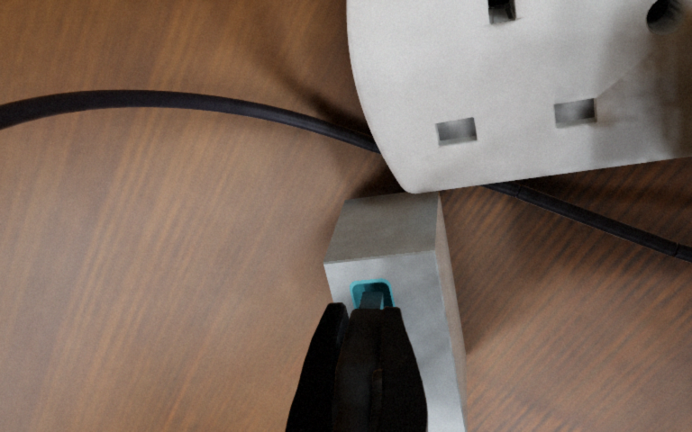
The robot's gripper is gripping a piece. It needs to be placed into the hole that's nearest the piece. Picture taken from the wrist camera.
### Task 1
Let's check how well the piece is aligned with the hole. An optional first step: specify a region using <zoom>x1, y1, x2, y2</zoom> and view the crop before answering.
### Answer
<zoom>270, 172, 530, 432</zoom>
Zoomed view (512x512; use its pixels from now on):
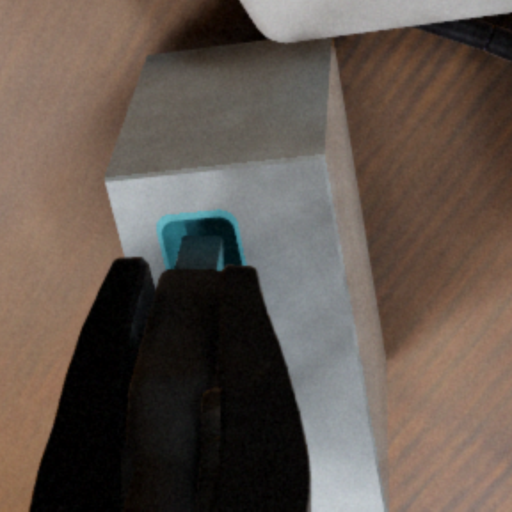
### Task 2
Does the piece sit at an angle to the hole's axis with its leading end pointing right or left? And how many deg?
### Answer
0 deg
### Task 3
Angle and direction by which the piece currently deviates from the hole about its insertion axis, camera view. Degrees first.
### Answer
9° clockwise
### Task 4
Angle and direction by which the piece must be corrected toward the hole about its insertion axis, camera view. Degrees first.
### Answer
9° counterclockwise
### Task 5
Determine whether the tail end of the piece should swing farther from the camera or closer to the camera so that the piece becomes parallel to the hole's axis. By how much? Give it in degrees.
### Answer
Farther, 11 deg
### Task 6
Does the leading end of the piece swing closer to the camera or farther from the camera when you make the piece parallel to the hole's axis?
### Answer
Closer
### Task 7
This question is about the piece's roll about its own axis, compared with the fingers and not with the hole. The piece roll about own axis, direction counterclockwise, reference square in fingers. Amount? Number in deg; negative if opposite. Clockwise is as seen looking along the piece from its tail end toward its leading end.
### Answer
1
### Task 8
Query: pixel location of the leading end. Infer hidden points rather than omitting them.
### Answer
(203, 286)
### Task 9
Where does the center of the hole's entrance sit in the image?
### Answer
(207, 274)
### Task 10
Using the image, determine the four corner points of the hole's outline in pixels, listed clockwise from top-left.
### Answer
(158, 222), (231, 215), (255, 325), (185, 331)
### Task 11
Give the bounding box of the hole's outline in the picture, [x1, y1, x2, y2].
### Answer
[158, 215, 255, 331]
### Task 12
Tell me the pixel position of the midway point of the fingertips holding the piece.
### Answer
(187, 290)
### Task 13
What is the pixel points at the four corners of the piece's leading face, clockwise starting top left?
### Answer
(181, 235), (222, 236), (224, 336), (184, 335)
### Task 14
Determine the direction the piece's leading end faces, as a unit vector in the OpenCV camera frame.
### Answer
[0.12, -0.28, 0.95]
